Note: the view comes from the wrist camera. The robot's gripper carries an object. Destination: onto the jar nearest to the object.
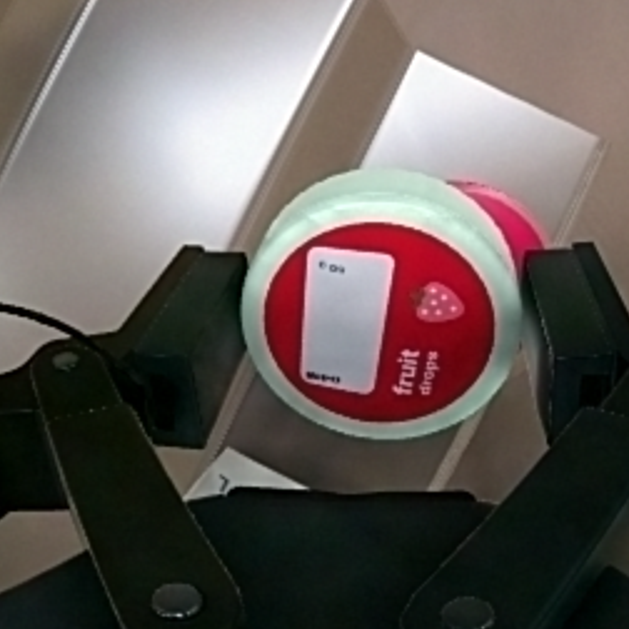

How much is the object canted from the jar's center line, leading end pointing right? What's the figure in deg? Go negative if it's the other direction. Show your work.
Leading end at [385, 290]
10 mm back along its center line: [382, 312]
If it were straight, that would be at [383, 297]
The difference has a component of 1.3 px left
At about 5.03 px/mm, that's 1.3 / 5.03 = 0.3 mm
Its back end leans asin(0.3 / 10) = 2° that way, so its leading end points right
Answer: 2

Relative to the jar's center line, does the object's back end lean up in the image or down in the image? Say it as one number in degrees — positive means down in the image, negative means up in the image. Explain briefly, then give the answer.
Leading end at [385, 290]
10 mm back along its center line: [382, 312]
If it were straight, that would be at [383, 297]
The difference has a component of 15.3 px down in the image
At about 4.87 px/mm, that's 15.3 / 4.87 = 3.1 mm
Its back end leans asin(3.1 / 10) = 18° that way, so its leading end points up in the image
Answer: 18

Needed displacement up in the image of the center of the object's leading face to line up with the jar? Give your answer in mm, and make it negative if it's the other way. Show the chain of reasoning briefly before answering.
Leading end at [385, 290], jar at [460, 292]
Gap along the axis ≈ 10.9 mm
Pushed straight on, it lands at [386, 285]
Its miss has a component of 7.6 px up in the image
Scale that way ≈ 4.33 px/mm
Offset = 7.6 / 4.33 = 1.8 mm
Answer: -1.8

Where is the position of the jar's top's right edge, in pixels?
[565, 290]

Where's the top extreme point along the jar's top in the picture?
[460, 188]
